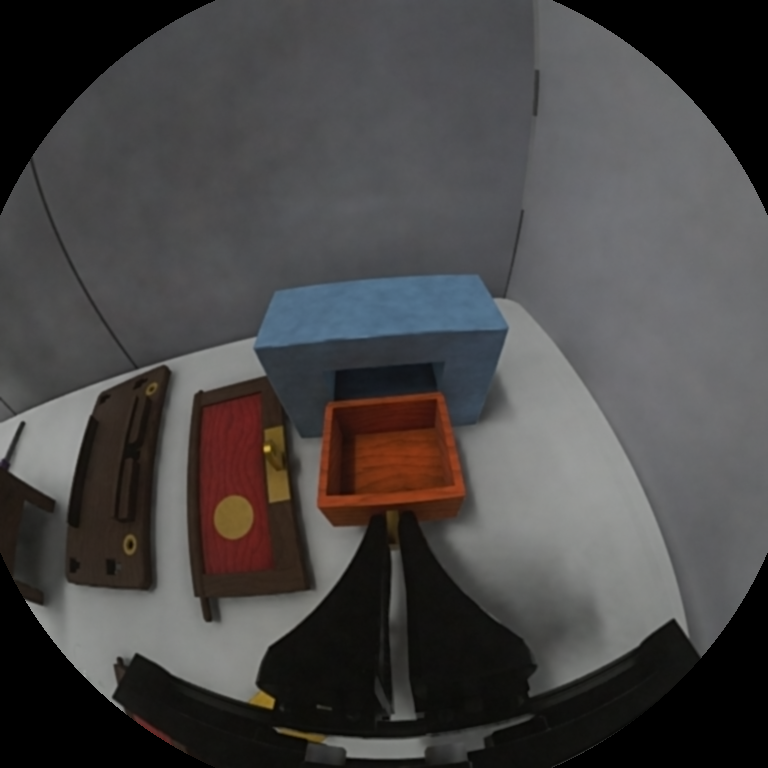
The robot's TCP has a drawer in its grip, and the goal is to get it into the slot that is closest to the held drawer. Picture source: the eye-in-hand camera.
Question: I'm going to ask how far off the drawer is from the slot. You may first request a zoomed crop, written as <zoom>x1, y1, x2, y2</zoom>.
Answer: <zoom>270, 320, 560, 610</zoom>
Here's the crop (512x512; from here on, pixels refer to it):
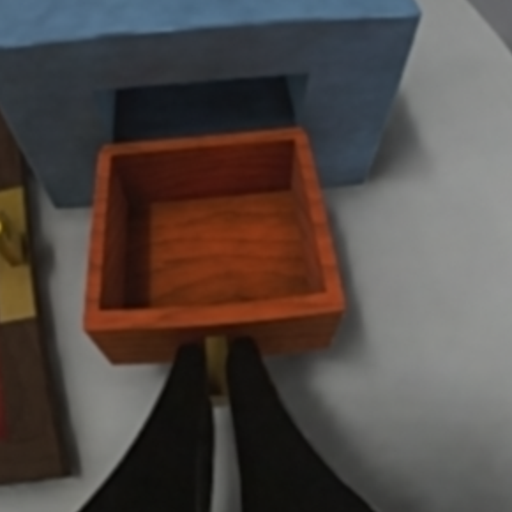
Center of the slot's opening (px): [203, 115]
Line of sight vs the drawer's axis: 51°
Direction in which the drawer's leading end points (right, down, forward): [-0.05, -0.71, 0.70]
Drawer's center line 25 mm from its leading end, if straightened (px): [211, 247]
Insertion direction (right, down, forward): [-0.06, -0.77, 0.64]

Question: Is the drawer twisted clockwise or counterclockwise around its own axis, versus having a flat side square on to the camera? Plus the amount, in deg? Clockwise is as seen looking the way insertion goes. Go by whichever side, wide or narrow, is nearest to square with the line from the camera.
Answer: 2° counterclockwise

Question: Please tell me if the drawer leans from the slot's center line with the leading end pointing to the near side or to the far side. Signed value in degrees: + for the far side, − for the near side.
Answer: 5
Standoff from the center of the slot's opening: 9 mm

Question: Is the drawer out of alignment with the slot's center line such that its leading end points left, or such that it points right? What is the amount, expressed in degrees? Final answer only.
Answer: 0°

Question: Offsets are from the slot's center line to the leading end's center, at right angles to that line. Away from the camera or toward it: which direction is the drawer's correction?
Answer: Toward the camera.

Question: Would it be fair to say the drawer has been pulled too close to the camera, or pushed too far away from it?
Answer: pushed
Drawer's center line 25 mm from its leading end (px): [210, 243]
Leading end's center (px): [205, 165]
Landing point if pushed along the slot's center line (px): [203, 139]
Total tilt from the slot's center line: 5°
